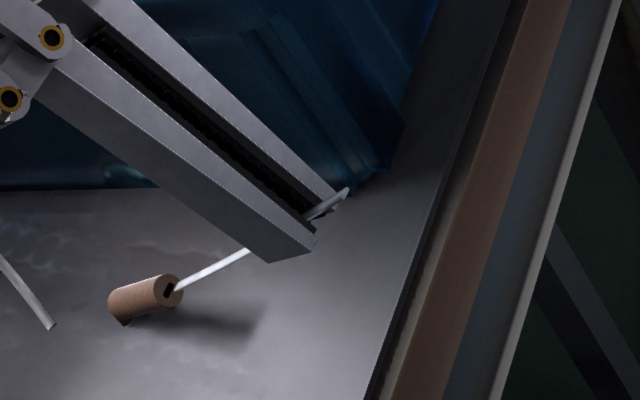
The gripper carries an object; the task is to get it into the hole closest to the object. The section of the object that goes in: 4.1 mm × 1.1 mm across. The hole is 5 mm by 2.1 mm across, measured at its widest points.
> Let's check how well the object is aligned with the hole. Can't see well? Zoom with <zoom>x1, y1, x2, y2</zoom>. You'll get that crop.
<zoom>130, 240, 230, 340</zoom>
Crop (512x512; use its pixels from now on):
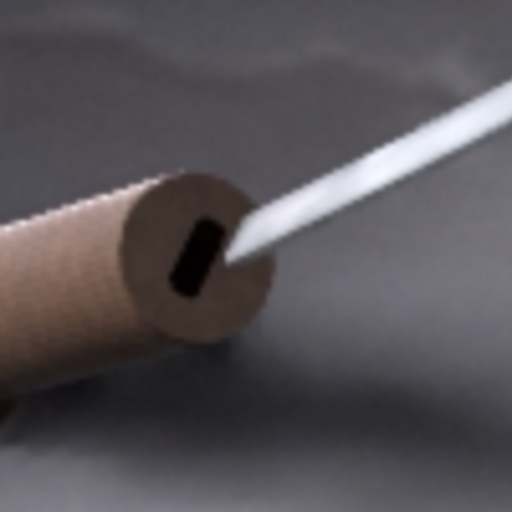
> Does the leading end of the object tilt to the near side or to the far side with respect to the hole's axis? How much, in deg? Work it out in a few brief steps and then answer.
If it were straight, the object would be seen about 26° from end-on
It's seen about 22° from end-on
Its tail end leans 26 - 22 = 4° to the near side, so its leading end points to the far side
Final answer: Far side, 4 deg
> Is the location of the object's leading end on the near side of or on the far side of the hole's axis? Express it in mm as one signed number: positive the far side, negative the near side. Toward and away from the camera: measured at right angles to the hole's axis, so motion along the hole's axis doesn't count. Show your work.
Leading end at [241, 241], hole at [197, 257]
Gap along the axis ≈ 2.6 mm
Pushed straight in, it lands at [223, 246]
Its miss has a component of 27.9 px to the far side
Scale that way ≈ 15.33 px/mm
Offset = 27.9 / 15.33 = 1.8 mm
Final answer: 1.8
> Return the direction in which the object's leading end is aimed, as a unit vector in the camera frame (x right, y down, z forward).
[-0.41, 0.23, 0.88]
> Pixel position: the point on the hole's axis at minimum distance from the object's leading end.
[215, 252]
